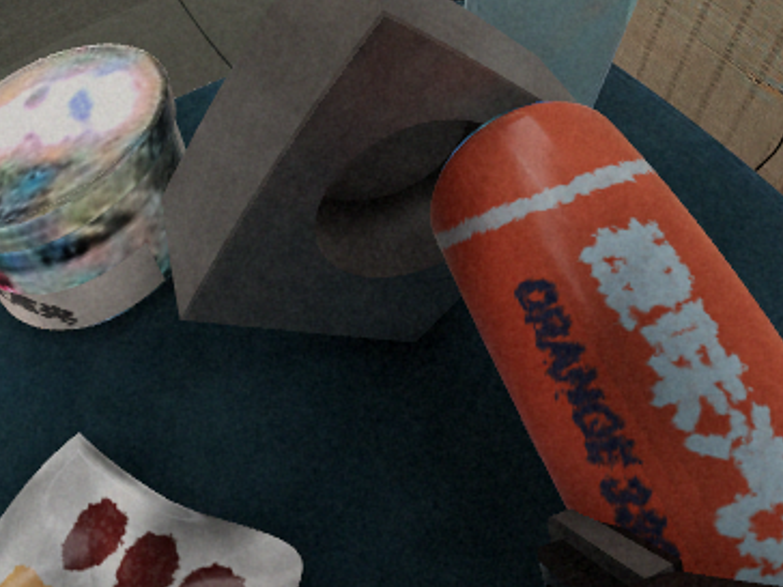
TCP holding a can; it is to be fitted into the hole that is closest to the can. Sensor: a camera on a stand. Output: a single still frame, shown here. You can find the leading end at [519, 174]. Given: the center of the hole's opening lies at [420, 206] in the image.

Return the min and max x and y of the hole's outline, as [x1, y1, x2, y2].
[314, 119, 518, 277]
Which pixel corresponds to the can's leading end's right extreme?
[599, 129]
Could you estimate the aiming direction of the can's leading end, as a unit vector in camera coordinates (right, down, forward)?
[-0.40, -0.79, 0.47]
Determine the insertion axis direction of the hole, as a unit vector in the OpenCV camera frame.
[-0.41, -0.79, 0.46]
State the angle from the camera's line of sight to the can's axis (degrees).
53 degrees
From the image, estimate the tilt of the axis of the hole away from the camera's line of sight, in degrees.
51 degrees
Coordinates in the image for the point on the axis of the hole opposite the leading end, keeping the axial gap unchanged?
[425, 214]
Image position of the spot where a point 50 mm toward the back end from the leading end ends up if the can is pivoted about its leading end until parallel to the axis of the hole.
[617, 325]
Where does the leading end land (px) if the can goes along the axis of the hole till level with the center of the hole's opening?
[514, 166]
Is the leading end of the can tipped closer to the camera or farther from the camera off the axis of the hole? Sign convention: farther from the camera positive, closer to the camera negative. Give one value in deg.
1
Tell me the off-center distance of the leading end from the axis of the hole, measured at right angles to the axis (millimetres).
27 mm
